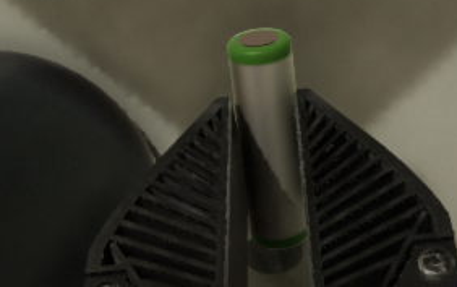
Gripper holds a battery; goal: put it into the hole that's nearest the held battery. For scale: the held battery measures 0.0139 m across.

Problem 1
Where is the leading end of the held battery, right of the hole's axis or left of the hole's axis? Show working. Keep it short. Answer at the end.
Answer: Leading end at (281, 236), hole at (273, 251)
Gap along the axis ≈ 7.5 mm
Pushed straight in, it lands at (283, 261)
Its miss has a component of 9.0 px right
Scale that way ≈ 4.17 px/mm
Offset = 9.0 / 4.17 = 2.2 mm
Final answer: right
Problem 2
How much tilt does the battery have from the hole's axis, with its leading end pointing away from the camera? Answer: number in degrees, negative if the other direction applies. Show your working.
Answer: If it were straight, the battery would be seen about 48° from end-on
It's seen about 55° from end-on
Its back end leans 55 - 48 = 7° away from the camera, so its leading end points towards the camera
Final answer: -7
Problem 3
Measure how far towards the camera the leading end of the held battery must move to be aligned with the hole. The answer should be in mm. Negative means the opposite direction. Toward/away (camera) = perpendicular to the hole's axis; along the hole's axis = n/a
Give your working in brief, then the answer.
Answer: Leading end at (281, 236), hole at (273, 251)
Gap along the axis ≈ 7.5 mm
Pushed straight in, it lands at (283, 261)
Its miss has a component of 10.9 px towards the camera
Scale that way ≈ 3.03 px/mm
Offset = 10.9 / 3.03 = 3.6 mm
Final answer: -3.6
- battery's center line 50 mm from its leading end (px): (258, 38)
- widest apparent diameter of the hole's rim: 61 px
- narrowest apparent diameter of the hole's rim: 44 px
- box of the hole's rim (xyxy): [243, 230, 304, 274]
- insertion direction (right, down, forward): [0.08, 0.91, 0.40]
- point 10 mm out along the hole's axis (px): (270, 218)
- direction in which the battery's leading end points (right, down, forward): [0.10, 0.95, 0.28]
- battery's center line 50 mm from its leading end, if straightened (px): (263, 50)
